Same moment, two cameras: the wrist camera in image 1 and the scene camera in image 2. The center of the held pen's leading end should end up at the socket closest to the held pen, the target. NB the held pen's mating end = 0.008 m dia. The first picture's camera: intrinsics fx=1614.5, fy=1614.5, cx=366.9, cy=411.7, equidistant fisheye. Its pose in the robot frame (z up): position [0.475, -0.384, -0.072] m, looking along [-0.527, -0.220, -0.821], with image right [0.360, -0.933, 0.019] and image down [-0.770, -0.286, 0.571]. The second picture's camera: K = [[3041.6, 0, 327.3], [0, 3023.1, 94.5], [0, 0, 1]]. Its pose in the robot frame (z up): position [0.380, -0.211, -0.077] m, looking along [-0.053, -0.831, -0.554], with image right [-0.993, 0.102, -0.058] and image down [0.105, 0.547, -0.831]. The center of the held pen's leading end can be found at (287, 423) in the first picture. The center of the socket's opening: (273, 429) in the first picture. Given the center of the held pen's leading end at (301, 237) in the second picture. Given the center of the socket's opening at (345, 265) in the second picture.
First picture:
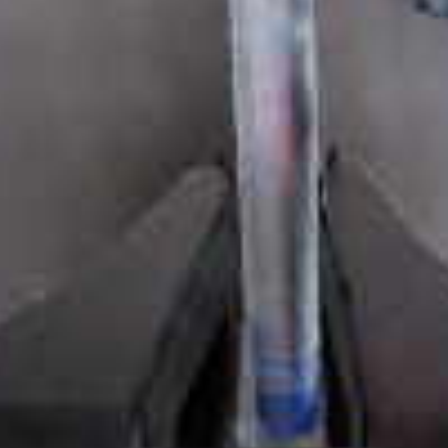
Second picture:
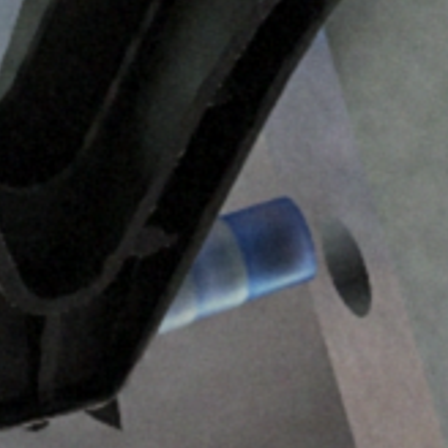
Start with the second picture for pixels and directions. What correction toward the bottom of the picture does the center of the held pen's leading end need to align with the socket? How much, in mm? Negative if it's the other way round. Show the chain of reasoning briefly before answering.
Leading end at (301, 237), socket at (345, 265)
Gap along the axis ≈ 3.1 mm
Pushed straight in, it lands at (333, 225)
Its miss has a component of 41.8 px toward the top of the picture
Scale that way ≈ 11.73 px/mm
Offset = 41.8 / 11.73 = 3.6 mm
Final answer: 3.6

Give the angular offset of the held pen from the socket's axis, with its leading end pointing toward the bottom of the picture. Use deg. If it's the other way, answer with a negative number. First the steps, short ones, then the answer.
Leading end at (301, 237)
10 mm back along its center line: (194, 271)
If it were straight, that would be at (194, 274)
The difference has a component of 3.2 px toward the top of the picture
At about 11.95 px/mm, that's 3.2 / 11.95 = 0.3 mm
Its tail end leans asin(0.3 / 10) = 2° that way, so its leading end points toward the bottom of the picture
Final answer: 2

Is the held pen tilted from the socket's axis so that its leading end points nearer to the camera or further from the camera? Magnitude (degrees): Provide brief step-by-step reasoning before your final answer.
If it were straight, the held pen would be seen about 71° from end-on
It's seen about 70° from end-on
Its tail end leans 71 - 70 = 1° nearer to the camera, so its leading end points further from the camera
Final answer: further, 1°
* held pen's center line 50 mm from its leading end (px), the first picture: (273, 32)
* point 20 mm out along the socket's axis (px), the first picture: (267, 286)
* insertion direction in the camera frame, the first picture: [0.00, 0.82, 0.57]
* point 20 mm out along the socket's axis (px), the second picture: (131, 341)
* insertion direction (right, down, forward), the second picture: [0.89, -0.30, 0.35]
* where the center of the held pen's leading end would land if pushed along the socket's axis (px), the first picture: (288, 444)

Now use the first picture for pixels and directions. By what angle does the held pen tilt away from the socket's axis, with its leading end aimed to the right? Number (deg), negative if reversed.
0
